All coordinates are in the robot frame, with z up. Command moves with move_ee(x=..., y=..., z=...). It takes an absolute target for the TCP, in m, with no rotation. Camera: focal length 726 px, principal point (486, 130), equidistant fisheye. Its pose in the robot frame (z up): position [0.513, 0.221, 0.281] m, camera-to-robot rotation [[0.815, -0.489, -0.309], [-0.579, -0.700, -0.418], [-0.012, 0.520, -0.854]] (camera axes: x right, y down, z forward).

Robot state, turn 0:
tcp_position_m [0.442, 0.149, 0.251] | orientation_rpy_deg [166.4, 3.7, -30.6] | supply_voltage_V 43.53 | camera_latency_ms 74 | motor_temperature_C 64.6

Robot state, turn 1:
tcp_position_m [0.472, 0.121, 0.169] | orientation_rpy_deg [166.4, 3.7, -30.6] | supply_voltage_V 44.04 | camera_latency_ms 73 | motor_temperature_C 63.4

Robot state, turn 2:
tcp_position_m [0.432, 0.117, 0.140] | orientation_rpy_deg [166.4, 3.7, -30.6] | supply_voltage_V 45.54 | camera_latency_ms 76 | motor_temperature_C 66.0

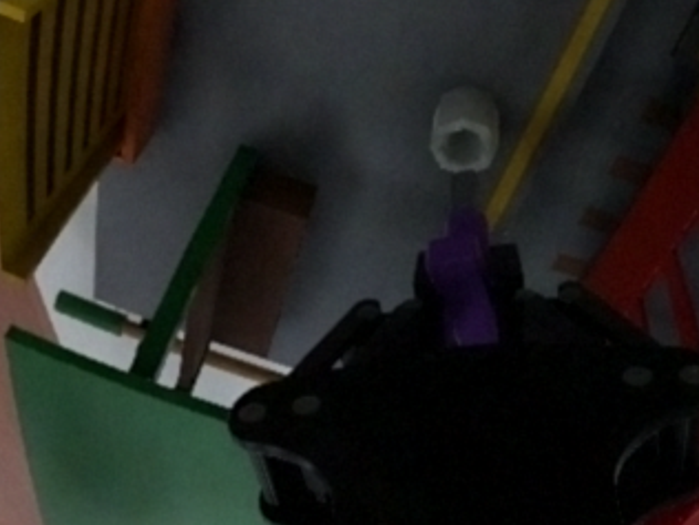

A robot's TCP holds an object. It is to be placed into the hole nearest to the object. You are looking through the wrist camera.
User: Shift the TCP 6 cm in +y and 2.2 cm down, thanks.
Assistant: move_ee(x=0.432, y=0.177, z=0.118)
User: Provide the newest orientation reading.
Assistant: [166.4, 3.7, -30.6]
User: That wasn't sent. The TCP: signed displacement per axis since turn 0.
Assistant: [-0.010, -0.032, -0.111]
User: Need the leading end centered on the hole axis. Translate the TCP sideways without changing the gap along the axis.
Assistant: move_ee(x=0.427, y=0.112, z=0.140)
